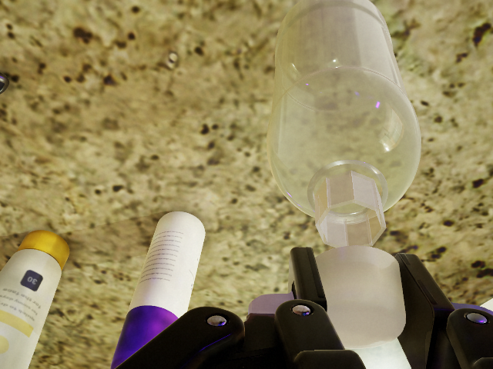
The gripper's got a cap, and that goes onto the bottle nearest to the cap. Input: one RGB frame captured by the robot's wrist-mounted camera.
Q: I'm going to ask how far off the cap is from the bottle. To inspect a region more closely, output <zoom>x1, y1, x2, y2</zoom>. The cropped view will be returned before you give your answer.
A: <zoom>220, 129, 460, 369</zoom>
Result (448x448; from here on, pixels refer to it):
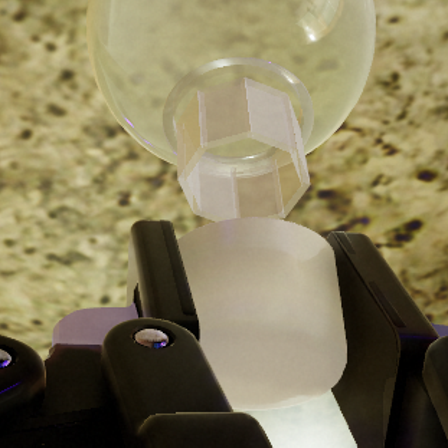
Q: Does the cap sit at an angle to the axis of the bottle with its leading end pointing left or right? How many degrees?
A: Right, 1°
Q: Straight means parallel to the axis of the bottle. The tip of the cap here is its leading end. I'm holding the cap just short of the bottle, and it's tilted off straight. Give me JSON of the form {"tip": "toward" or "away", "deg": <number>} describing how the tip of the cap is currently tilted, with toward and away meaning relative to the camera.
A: {"tip": "toward", "deg": 11}
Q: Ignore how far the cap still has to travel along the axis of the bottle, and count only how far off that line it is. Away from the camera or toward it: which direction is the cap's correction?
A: Toward the camera.
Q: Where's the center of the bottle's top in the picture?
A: x=244, y=182
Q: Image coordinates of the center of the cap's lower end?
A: x=247, y=266
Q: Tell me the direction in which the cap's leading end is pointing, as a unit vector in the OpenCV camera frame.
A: [0.06, -0.75, 0.66]
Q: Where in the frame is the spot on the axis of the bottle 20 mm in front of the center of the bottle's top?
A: x=253, y=265
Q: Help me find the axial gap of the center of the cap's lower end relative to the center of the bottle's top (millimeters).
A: 17.7 mm
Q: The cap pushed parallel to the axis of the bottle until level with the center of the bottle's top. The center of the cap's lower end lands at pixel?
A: x=239, y=193
